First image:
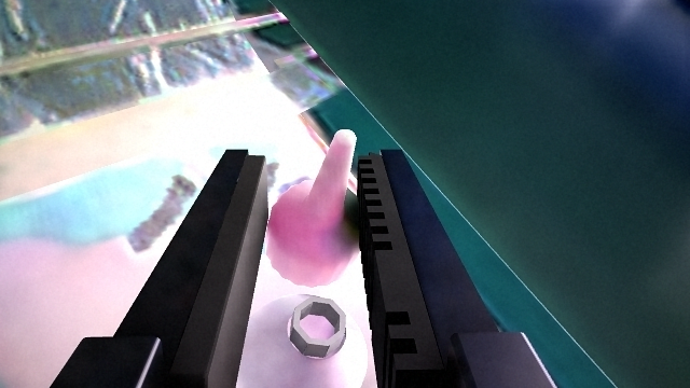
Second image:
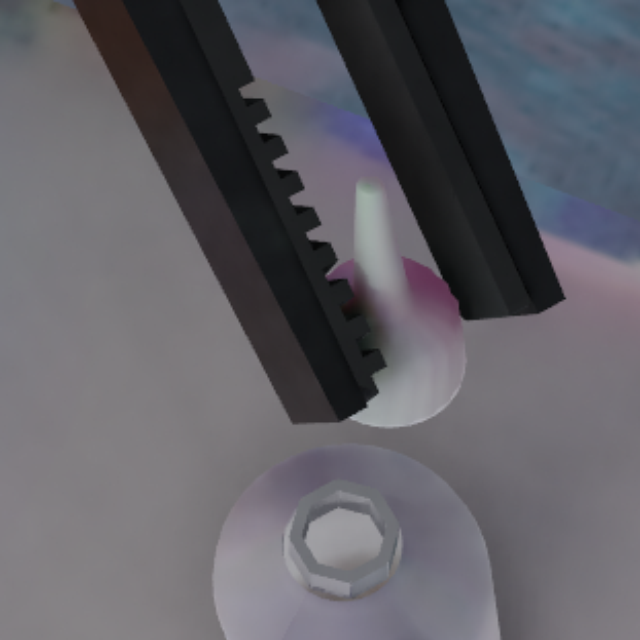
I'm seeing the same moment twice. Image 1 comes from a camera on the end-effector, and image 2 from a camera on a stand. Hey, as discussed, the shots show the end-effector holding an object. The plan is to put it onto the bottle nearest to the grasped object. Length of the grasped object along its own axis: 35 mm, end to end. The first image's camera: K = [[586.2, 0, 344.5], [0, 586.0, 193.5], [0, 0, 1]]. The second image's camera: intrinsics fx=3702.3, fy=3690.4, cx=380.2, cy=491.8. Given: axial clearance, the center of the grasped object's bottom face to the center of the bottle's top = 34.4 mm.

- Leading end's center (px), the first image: [311, 245]
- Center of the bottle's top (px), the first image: [319, 320]
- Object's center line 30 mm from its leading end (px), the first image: [336, 155]
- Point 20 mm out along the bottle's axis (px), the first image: [337, 274]
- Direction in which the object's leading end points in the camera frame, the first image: [-0.16, 0.47, 0.87]
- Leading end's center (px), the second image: [389, 366]
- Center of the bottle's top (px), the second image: [344, 530]
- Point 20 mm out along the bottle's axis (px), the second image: [346, 474]
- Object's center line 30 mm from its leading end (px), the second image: [376, 210]
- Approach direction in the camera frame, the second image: [-0.02, 0.32, 0.95]
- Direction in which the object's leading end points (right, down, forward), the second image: [0.04, 0.49, 0.87]
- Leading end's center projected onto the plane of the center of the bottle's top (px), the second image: [382, 469]
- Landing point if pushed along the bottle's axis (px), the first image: [285, 333]
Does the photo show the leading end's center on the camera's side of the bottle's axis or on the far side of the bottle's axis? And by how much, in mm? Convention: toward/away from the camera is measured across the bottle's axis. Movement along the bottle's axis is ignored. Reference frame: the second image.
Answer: Far side, 7.7 mm
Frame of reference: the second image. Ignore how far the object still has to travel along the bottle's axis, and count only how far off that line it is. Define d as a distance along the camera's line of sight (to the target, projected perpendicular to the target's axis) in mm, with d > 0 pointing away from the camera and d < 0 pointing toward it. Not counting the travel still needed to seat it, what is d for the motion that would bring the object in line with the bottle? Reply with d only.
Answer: -7.7
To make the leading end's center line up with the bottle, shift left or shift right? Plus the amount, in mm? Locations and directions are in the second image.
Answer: Left, 4.0 mm
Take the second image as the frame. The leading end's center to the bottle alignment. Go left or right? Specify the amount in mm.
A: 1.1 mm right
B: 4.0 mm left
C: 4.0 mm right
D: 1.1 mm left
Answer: B
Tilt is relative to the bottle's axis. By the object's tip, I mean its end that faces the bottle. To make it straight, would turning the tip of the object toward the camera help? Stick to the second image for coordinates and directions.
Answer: No
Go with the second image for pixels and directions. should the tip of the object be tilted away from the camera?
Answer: yes
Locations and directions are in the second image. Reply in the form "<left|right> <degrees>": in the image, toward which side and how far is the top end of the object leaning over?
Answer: left 4.3
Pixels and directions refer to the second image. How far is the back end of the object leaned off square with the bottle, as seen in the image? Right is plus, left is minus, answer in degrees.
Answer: -4.3°
